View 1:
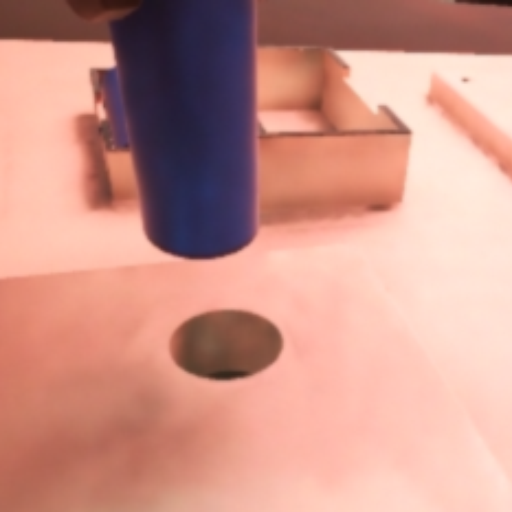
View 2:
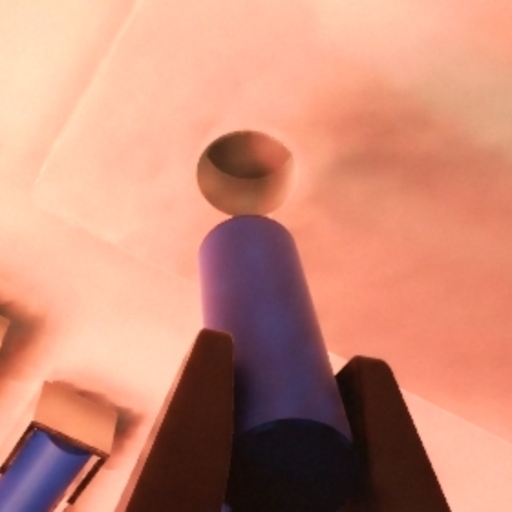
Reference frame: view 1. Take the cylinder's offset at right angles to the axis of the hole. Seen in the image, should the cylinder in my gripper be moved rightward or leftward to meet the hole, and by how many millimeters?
Rightward, 2.8 mm

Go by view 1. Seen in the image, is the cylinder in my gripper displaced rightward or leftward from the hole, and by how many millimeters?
Leftward, 2.8 mm

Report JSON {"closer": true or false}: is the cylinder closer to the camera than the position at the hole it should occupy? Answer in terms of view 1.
{"closer": false}

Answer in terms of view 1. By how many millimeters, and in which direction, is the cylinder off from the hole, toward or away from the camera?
2.4 mm away from the camera

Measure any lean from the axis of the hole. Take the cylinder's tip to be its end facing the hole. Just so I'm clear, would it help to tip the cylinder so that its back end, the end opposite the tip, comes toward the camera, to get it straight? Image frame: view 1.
No
